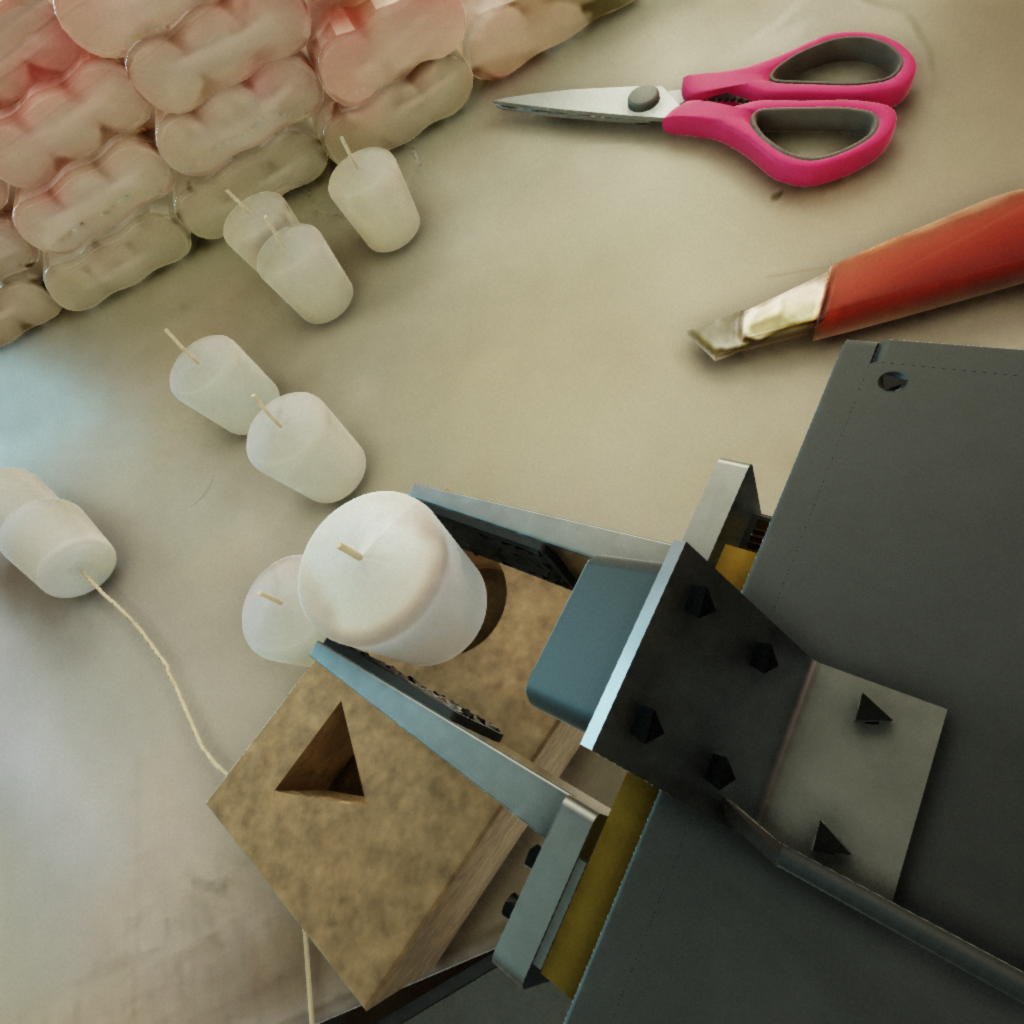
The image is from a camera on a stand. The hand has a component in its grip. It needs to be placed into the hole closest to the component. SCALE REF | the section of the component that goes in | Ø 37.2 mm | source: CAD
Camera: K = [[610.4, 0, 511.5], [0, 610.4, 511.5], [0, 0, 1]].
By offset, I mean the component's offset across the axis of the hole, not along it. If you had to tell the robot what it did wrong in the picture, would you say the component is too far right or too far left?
I'd say it's too far right.
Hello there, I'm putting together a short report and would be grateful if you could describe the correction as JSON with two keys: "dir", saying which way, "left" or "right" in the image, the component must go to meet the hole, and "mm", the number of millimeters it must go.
{"dir": "left", "mm": 3}
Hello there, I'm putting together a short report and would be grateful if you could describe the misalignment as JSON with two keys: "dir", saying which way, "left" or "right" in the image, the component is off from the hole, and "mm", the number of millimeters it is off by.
{"dir": "right", "mm": 3}
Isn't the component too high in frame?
No
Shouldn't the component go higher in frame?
Yes
